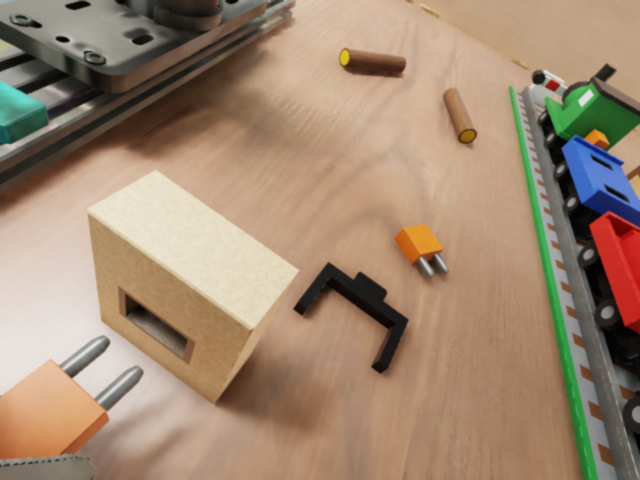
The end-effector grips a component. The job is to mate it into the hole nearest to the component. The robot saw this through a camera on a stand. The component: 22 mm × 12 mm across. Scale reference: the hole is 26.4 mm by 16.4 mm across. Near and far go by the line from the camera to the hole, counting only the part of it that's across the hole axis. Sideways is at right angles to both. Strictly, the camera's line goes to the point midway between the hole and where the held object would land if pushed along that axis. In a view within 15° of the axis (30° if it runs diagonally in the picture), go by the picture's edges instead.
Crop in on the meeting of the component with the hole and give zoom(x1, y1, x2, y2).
zoom(0, 200, 280, 480)
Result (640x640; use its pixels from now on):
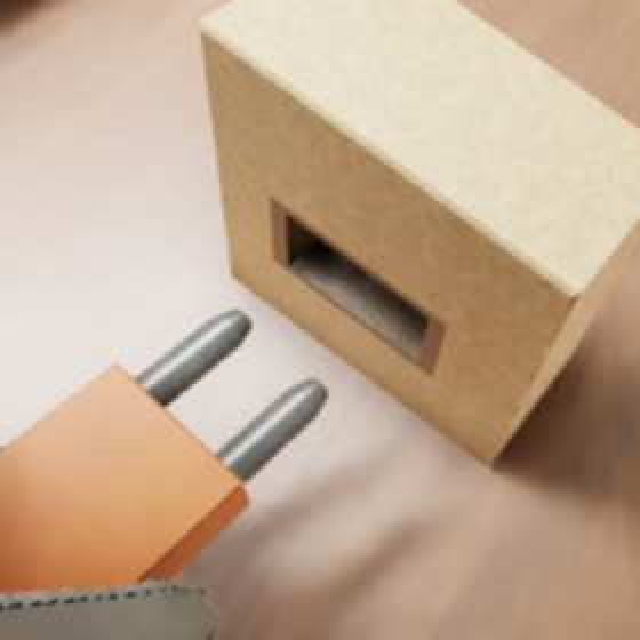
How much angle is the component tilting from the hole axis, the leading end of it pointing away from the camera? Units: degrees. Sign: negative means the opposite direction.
-5
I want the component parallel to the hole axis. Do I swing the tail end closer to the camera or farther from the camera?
Closer
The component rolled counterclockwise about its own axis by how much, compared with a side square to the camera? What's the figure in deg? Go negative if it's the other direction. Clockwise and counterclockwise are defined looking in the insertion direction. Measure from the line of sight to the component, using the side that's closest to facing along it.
17
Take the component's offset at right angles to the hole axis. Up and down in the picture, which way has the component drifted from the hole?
Up
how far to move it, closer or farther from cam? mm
farther, 5.5 mm
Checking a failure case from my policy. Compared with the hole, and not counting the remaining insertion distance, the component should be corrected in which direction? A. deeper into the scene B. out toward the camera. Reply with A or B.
A
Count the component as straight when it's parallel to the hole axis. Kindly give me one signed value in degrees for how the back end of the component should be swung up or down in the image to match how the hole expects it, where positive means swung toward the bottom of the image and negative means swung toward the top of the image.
+3°
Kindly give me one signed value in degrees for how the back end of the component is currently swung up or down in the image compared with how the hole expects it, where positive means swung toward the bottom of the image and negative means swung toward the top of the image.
-3°
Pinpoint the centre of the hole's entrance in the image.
(354, 290)
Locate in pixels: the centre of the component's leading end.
(282, 351)
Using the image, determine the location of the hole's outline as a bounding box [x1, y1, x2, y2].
[286, 213, 429, 362]
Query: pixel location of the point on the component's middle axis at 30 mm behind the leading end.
(53, 548)
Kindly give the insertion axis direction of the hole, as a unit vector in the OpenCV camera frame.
[0.45, -0.56, 0.70]
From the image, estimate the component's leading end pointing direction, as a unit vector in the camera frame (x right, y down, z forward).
[0.53, -0.55, 0.65]
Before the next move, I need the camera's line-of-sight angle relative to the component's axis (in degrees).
80°
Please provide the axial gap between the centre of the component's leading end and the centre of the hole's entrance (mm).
14.1 mm
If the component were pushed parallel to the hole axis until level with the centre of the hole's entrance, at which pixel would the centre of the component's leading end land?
(360, 277)
